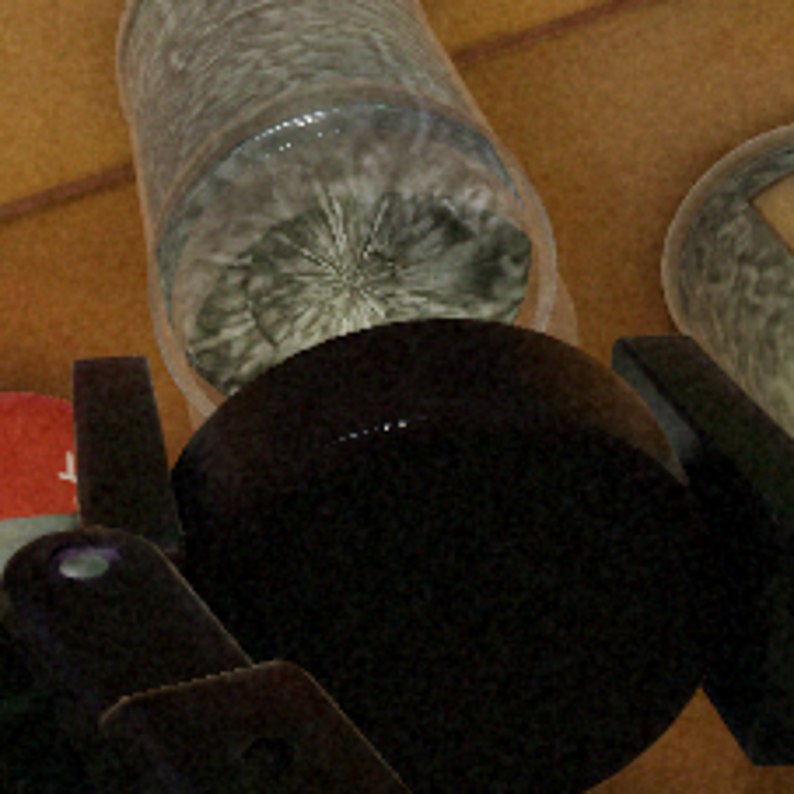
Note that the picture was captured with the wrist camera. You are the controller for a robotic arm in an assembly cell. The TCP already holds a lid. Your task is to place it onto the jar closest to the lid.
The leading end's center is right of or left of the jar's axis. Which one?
left
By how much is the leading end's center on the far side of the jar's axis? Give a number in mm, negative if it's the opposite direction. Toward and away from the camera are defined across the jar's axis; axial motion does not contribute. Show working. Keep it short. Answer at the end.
Leading end at (414, 535), jar at (356, 298)
Gap along the axis ≈ 44.0 mm
Pushed straight on, it lands at (329, 285)
Its miss has a component of 20.7 px closer to the camera
Scale that way ≈ 8.09 px/mm
Offset = 20.7 / 8.09 = 2.6 mm
=> -2.6
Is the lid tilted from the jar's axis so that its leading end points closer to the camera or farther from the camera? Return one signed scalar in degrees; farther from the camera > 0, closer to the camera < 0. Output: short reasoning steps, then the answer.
Leading end at (414, 535)
10 mm back along its center line: (439, 618)
If it were straight, that would be at (440, 612)
The difference has a component of 6.5 px farther from the camera
At about 9.92 px/mm, that's 6.5 / 9.92 = 0.7 mm
Its tail end leans asin(0.7 / 10) = 4° that way, so its leading end points closer to the camera
=> -4
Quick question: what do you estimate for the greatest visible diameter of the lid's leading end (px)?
530 px
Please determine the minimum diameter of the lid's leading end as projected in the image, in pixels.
403 px
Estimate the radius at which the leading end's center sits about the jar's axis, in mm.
3.4 mm
